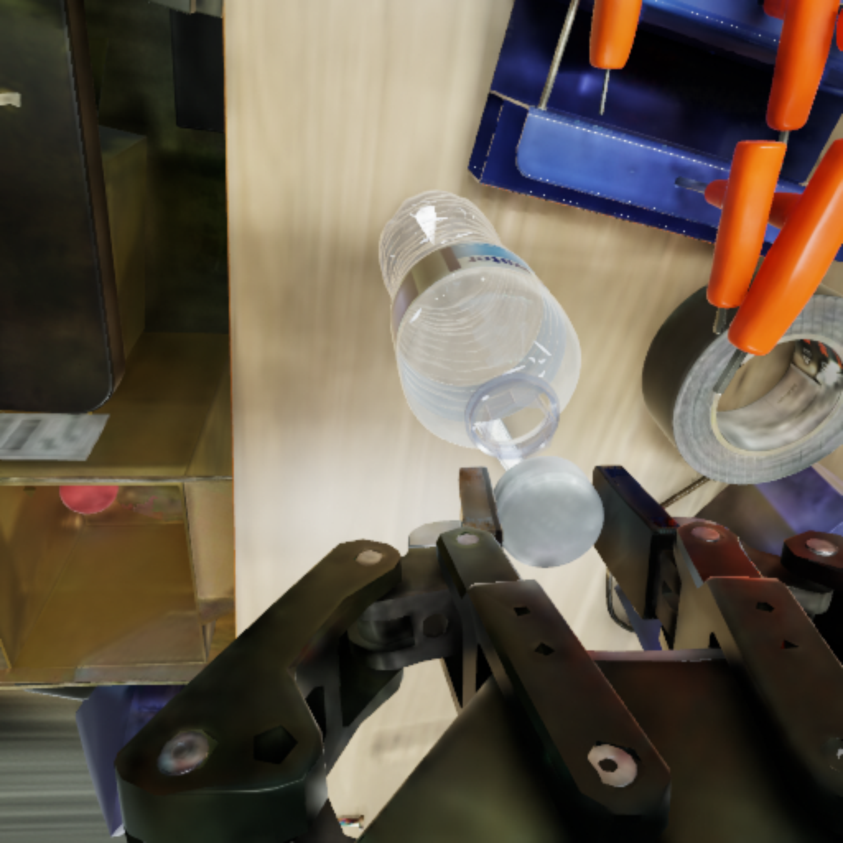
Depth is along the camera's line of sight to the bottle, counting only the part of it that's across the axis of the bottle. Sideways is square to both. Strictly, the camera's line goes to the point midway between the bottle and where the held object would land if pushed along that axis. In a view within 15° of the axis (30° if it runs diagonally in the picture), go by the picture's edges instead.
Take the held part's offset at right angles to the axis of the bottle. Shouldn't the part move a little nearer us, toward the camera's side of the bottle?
Yes

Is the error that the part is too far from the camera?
Yes

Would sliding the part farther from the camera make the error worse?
Yes

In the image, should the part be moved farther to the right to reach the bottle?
Yes

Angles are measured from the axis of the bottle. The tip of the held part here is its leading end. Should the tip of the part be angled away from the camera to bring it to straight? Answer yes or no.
no

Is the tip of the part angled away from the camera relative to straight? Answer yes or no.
yes

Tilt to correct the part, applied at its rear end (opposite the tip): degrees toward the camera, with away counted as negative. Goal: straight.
-9°
